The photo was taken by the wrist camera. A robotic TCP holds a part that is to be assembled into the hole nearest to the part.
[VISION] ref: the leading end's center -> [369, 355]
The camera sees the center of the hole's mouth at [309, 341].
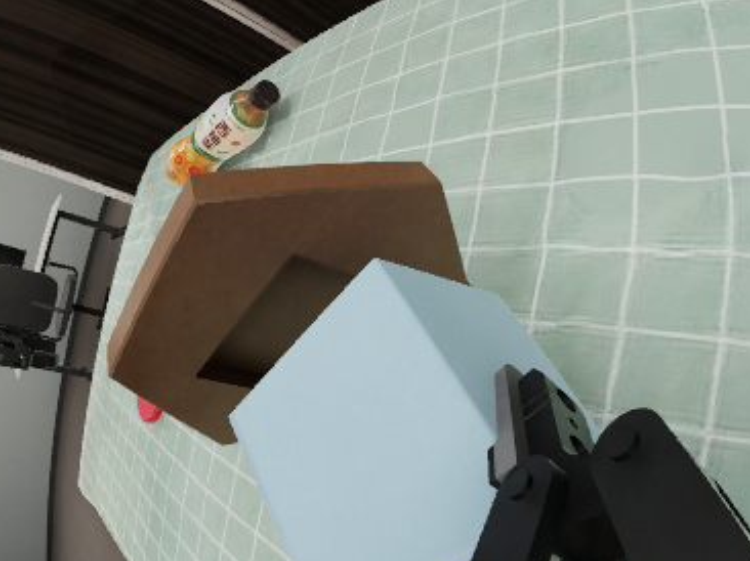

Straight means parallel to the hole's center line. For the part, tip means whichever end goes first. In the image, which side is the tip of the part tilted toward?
Left
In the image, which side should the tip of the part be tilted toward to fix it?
Right
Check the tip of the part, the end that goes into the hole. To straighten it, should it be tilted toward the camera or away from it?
Away from it
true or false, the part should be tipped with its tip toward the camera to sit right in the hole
false
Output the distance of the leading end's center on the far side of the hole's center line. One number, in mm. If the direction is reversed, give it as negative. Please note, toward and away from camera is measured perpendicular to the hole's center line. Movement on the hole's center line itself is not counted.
-27
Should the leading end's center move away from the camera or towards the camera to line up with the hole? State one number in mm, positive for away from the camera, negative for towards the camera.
27
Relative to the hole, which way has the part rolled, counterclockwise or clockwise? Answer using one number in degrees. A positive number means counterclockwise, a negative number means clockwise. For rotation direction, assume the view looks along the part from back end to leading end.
1
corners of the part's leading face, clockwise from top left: [360, 251], [499, 294], [375, 411], [222, 422]
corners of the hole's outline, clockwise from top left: [282, 248], [423, 300], [328, 402], [192, 383]
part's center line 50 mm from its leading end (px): [451, 493]
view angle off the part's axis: 65 degrees
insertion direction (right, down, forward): [-0.37, -0.71, 0.60]
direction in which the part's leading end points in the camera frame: [-0.45, -0.75, 0.48]
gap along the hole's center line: 36 mm
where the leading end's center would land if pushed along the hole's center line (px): [332, 280]
